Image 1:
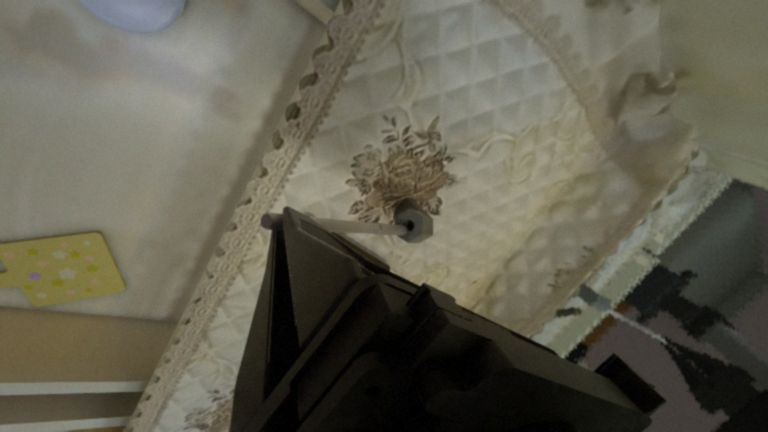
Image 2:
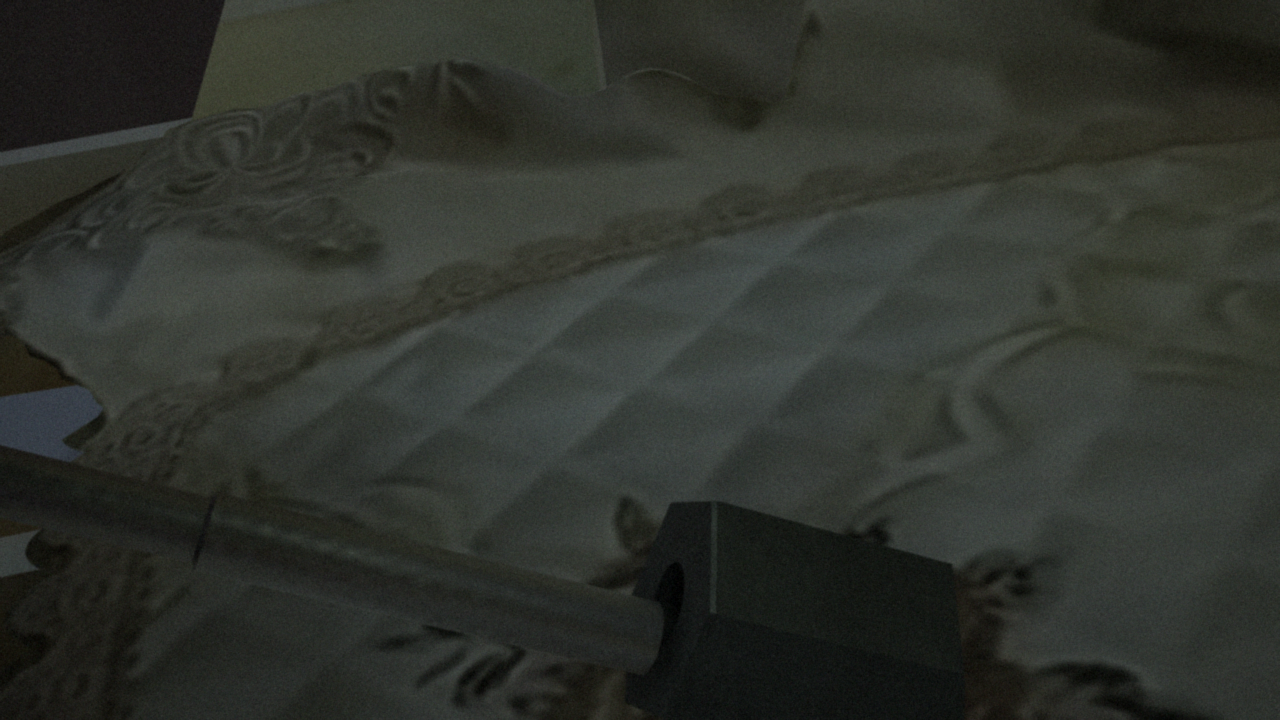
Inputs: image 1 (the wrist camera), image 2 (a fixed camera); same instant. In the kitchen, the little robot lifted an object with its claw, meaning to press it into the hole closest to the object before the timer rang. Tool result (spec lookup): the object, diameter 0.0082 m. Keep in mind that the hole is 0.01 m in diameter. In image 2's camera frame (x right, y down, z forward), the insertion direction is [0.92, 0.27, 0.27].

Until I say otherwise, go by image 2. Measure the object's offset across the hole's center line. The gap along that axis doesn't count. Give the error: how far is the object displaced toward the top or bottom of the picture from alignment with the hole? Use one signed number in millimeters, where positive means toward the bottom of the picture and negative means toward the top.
+4.2 mm

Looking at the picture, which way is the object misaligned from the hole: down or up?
Down

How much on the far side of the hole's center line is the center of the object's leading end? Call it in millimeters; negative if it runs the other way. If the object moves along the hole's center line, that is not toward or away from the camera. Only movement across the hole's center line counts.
-4.2

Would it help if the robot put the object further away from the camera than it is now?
Yes

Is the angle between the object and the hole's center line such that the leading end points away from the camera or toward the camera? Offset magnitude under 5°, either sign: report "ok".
ok

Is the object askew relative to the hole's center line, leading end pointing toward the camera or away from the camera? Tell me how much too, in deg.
0°

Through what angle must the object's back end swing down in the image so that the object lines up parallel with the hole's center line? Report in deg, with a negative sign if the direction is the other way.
0
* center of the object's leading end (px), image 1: [402, 230]
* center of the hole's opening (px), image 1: [408, 225]
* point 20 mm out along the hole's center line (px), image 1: [399, 224]
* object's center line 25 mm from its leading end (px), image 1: [390, 229]
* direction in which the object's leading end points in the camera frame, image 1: [0.41, 0.07, 0.91]
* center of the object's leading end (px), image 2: [649, 638]
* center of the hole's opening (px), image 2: [666, 604]
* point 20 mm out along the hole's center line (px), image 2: [503, 564]
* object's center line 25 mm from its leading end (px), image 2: [435, 586]
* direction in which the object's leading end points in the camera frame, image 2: [0.92, 0.28, 0.28]
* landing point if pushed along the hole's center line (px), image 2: [670, 643]
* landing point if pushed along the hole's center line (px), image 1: [403, 230]

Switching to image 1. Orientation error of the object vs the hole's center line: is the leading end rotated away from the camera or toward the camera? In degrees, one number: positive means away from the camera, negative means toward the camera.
0
